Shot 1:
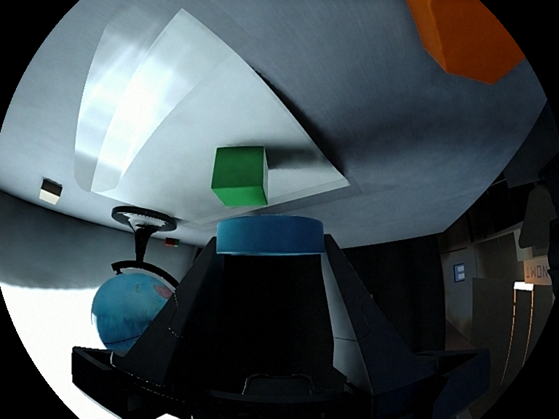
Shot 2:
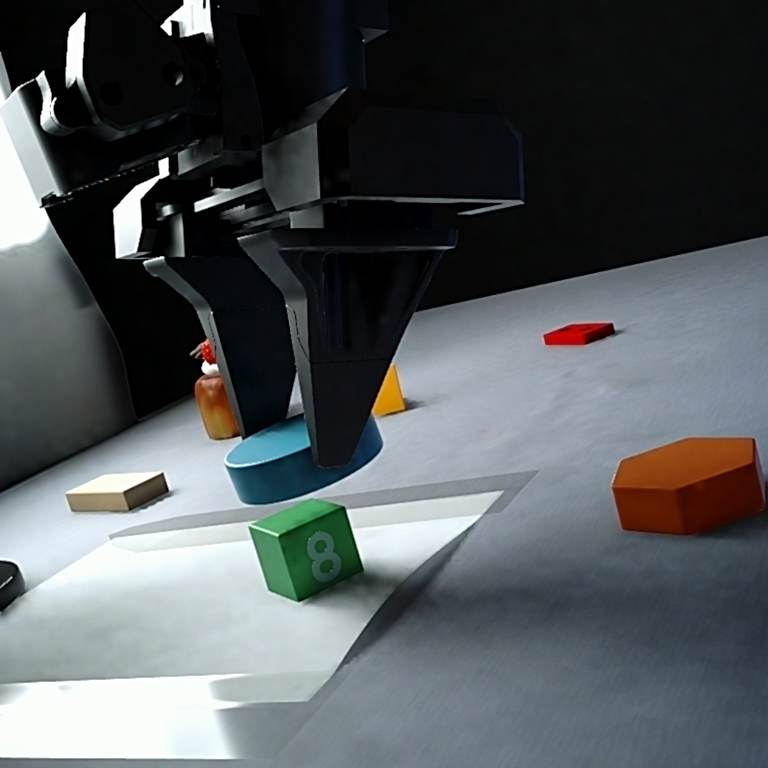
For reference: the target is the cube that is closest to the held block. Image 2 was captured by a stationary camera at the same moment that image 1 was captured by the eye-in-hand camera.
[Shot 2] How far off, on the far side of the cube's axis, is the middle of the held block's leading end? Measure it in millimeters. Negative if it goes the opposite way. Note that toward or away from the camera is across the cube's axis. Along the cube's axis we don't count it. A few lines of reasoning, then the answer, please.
Shot 2: leading end at (311, 470), cube at (295, 515)
Shot 1: leading end at (270, 225), cube at (241, 198)
Let g be the gap along the axis, d the offset away from shot 2's camera, and s the offset to the right in shot 2
s ≈ 9.7 mm
In shot 2 it looks 12.4 mm out along the axis: 0.96 g + 0.27 d = 12.4
In shot 1 it looks 14.8 mm across the axis (right is positive): -0.99 d + 0.15 s = 14.8
Solving: g = 16.7 mm, d = -13.5 mm
=> -13.5
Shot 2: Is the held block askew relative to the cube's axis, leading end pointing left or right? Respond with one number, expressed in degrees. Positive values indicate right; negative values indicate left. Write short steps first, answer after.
Leading end at (311, 470)
10 mm back along its center line: (301, 443)
If it were straight, that would be at (303, 442)
The difference has a component of 2.4 px left
At about 3.02 px/mm, that's 2.4 / 3.02 = 0.8 mm
Its back end leans asin(0.8 / 10) = 5° that way, so its leading end points right
=> 5
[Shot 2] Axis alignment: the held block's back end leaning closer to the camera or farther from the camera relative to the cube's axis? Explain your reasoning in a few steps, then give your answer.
Leading end at (311, 470)
10 mm back along its center line: (301, 443)
If it were straight, that would be at (303, 442)
The difference has a component of 0.2 px closer to the camera
At about 0.62 px/mm, that's 0.2 / 0.62 = 0.3 mm
Its back end leans asin(0.3 / 10) = 2° that way, so its leading end points farther from the camera
=> Closer
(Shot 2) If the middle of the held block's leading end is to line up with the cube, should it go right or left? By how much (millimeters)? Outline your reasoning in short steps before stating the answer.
Leading end at (311, 470), cube at (295, 515)
Gap along the axis ≈ 16.6 mm
Pushed straight on, it lands at (325, 516)
Its miss has a component of 28.6 px right
Scale that way ≈ 2.94 px/mm
Offset = 28.6 / 2.94 = 9.7 mm
=> 9.7 mm left
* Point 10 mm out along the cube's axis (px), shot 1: (240, 215)
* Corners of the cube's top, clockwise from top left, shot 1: (209, 189), (263, 186), (268, 205), (224, 207)
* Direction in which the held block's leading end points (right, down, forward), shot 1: [-0.01, -0.97, 0.24]
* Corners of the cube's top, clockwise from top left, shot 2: (245, 525), (312, 496), (346, 505), (277, 536)
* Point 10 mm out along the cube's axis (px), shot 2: (287, 488)
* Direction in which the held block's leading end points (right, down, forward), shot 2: [0.34, 0.92, 0.21]
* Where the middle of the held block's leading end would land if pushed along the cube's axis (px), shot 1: (270, 194)
